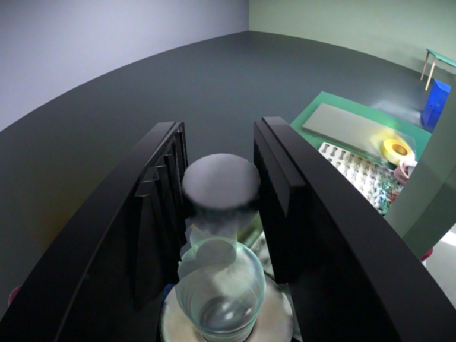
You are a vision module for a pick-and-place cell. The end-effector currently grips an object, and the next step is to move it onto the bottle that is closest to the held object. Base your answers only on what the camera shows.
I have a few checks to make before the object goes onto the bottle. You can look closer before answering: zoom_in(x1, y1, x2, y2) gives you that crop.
zoom_in(140, 150, 300, 310)
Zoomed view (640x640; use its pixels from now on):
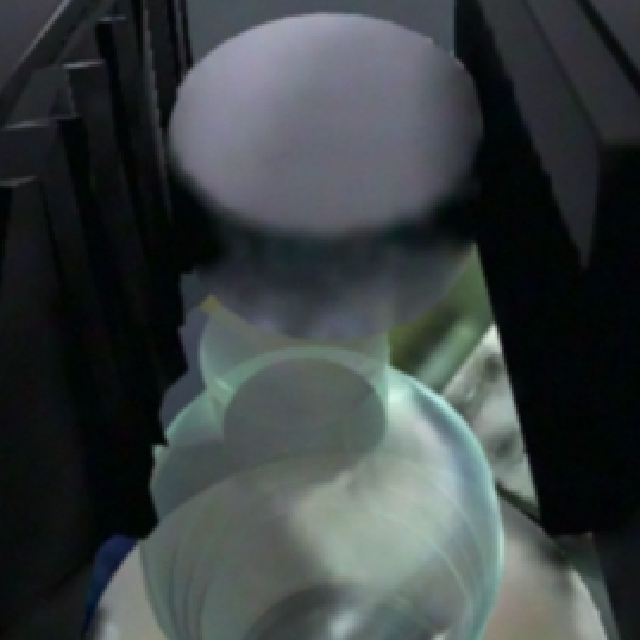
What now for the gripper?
Move the object 5 mm left and 7 mm to the far side. Then guide it straight on.
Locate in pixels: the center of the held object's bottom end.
(330, 224)
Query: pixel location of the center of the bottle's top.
(293, 346)
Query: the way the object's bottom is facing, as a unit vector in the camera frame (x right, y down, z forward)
[0.01, 0.73, 0.68]
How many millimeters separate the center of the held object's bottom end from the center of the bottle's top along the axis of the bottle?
30 mm
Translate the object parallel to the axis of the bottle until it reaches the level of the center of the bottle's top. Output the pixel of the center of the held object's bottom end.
(341, 395)
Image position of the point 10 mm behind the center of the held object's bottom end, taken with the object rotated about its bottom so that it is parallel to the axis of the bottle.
(325, 142)
